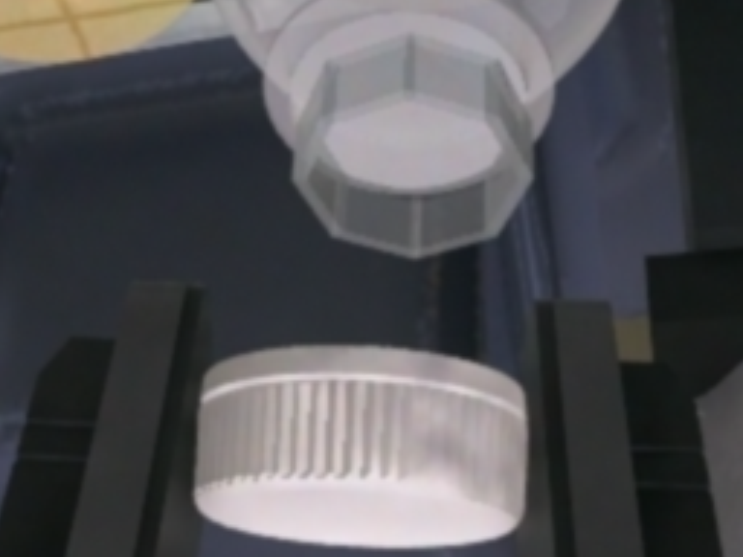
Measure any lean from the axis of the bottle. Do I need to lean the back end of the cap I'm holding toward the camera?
Yes.
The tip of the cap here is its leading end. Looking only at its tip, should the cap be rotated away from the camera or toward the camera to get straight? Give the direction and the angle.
Away from the camera, 22°
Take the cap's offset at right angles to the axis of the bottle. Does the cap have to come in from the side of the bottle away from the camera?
No
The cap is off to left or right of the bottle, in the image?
Left
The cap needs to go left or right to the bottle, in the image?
Right
